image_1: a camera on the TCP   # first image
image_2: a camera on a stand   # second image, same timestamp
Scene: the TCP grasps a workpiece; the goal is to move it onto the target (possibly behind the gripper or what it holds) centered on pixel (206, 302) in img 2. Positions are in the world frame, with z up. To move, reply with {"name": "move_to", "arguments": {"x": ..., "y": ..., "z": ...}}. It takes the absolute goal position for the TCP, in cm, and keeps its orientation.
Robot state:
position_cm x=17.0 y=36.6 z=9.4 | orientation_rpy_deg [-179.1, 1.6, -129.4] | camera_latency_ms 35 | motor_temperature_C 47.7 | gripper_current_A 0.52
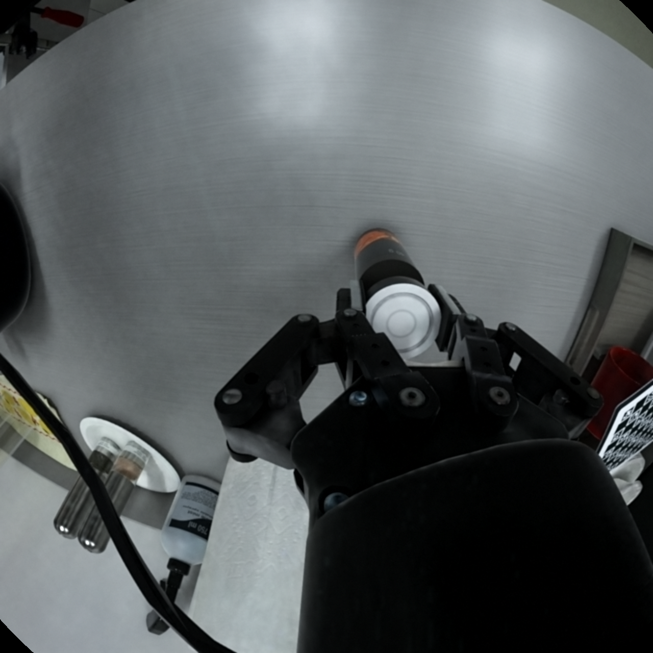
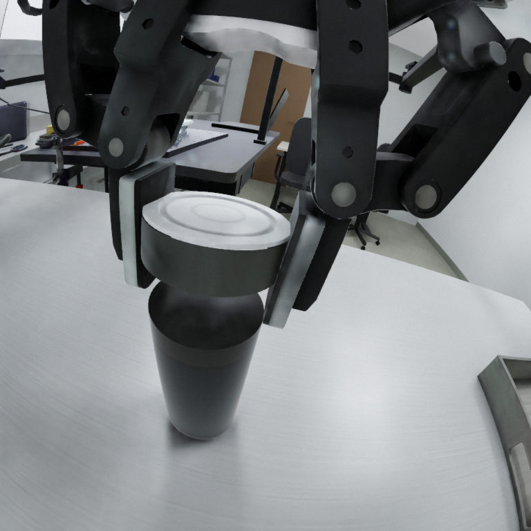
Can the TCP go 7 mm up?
{"name": "move_to", "arguments": {"x": 17.0, "y": 36.6, "z": 10.1}}
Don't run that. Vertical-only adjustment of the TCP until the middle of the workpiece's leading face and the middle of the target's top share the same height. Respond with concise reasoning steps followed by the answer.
Now at x=17.0 y=36.6 z=9.4
Move by x=0.0 y=0.0 z=-2.1
x: 17.0 + 0.0 = 17.0
y: 36.6 + 0.0 = 36.6
z: 9.4 - 2.1 = 7.3
=> {"name": "move_to", "arguments": {"x": 17.0, "y": 36.6, "z": 7.3}}
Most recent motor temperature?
47.7 C
